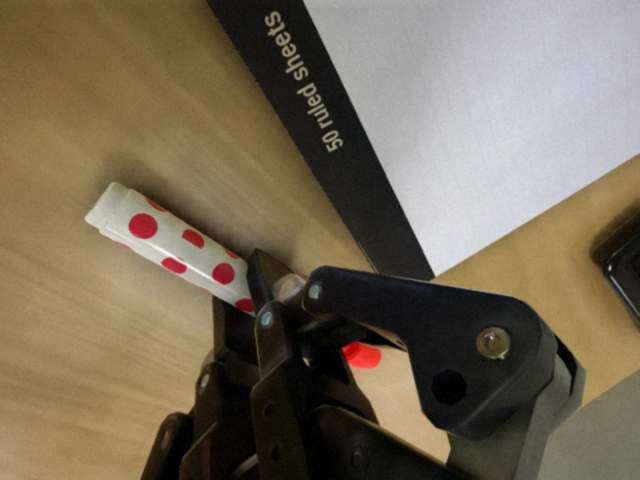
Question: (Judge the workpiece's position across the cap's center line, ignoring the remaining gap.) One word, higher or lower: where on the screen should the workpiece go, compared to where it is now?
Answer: higher
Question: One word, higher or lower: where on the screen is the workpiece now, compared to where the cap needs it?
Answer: lower
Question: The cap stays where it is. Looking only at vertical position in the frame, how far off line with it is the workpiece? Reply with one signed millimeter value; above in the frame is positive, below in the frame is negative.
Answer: -2.1 mm
